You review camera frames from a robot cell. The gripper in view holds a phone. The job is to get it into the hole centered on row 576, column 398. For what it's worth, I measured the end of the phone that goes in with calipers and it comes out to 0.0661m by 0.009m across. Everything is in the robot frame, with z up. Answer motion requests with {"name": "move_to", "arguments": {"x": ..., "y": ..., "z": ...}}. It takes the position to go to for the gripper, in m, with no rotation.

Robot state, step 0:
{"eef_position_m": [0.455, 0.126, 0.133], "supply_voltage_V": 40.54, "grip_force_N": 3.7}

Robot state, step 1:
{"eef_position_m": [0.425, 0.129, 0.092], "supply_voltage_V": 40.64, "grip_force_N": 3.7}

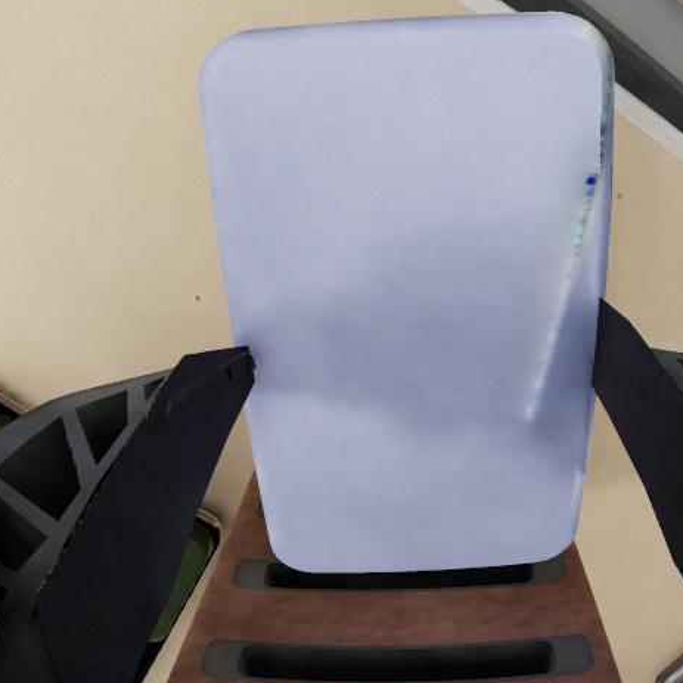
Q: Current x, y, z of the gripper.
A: [0.425, 0.129, 0.092]
